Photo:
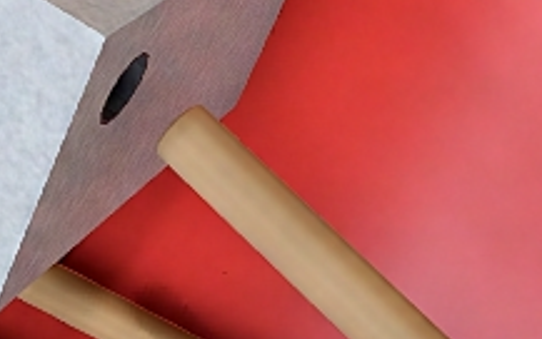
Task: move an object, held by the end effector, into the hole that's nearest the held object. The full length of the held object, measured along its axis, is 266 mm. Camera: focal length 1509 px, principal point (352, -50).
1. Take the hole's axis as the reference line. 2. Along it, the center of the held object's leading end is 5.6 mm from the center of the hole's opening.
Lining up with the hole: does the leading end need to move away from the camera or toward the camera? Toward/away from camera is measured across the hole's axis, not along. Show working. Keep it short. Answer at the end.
Leading end at (177, 127), hole at (124, 88)
Gap along the axis ≈ 5.6 mm
Pushed straight in, it lands at (131, 99)
Its miss has a component of 11.6 px away from the camera
Scale that way ≈ 2.52 px/mm
Offset = 11.6 / 2.52 = 4.6 mm
Answer: toward
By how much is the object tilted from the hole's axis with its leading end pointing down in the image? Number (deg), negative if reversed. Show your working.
Leading end at (177, 127)
20 mm back along its center line: (320, 263)
If it were straight, that would be at (346, 229)
The difference has a component of 41.7 px down in the image
At about 10.28 px/mm, that's 41.7 / 10.28 = 4.1 mm
Its back end leans asin(4.1 / 20) = 12° that way, so its leading end points up in the image
Answer: -12
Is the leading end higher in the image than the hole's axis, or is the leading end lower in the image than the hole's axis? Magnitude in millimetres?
lower, 0.5 mm
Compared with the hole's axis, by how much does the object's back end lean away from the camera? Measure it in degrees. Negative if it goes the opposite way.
-2
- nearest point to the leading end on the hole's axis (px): (171, 117)
